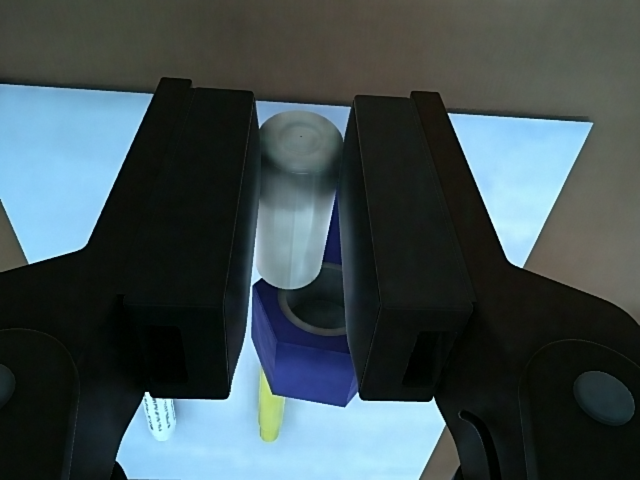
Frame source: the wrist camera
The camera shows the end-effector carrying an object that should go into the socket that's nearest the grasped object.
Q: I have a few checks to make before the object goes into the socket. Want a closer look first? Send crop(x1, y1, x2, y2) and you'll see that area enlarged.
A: crop(100, 20, 460, 380)
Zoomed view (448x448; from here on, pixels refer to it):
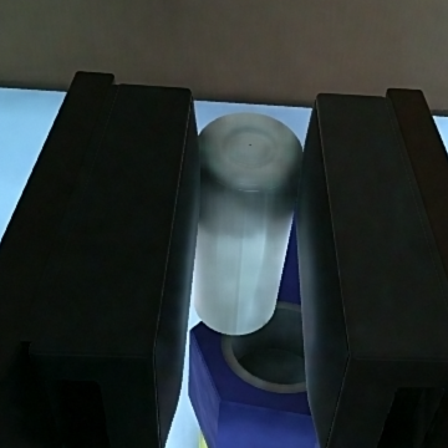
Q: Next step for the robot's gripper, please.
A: Tilt the object's tail end 13° further from the camera, pivoting on its leading end. Shift the object 10 mm to the right and 4 mm further from the camera. Then guide it straight in.
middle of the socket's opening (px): (281, 343)
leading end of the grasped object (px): (234, 300)
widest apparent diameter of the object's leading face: 83 px
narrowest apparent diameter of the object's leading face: 69 px
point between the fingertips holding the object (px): (249, 150)
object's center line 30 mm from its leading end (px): (245, 190)
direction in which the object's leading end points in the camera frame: [-0.10, 0.57, 0.82]
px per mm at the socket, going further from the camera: 3.6
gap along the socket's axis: 15 mm
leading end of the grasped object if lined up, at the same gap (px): (290, 292)
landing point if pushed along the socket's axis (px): (229, 352)
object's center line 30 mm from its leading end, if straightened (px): (247, 160)
